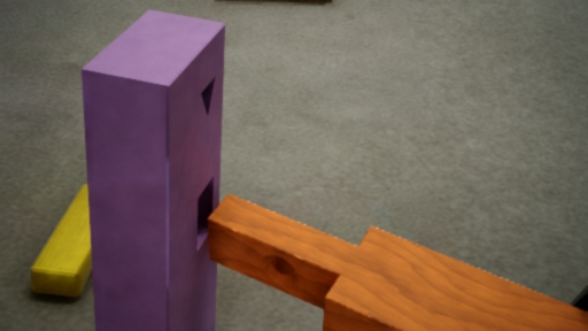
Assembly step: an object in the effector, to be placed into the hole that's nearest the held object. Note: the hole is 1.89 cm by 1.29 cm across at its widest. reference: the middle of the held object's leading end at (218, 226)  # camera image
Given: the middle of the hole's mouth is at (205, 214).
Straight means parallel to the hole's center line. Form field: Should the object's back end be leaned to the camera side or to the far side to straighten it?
The back end should be leaned 7° to the far side.
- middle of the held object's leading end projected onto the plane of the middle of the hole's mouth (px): (207, 224)
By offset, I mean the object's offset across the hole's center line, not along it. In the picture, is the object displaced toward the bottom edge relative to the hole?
Yes
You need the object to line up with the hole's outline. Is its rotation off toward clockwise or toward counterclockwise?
It's off toward counterclockwise.
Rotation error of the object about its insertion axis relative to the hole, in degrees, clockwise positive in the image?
-12
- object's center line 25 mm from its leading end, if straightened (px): (299, 244)
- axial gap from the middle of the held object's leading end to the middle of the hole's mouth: 3.3 mm
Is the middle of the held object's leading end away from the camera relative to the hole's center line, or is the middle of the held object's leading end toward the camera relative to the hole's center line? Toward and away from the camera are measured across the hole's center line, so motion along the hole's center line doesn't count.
away
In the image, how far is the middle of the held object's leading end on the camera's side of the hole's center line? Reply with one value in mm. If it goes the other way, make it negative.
-5.2
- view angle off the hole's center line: 74°
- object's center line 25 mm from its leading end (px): (292, 257)
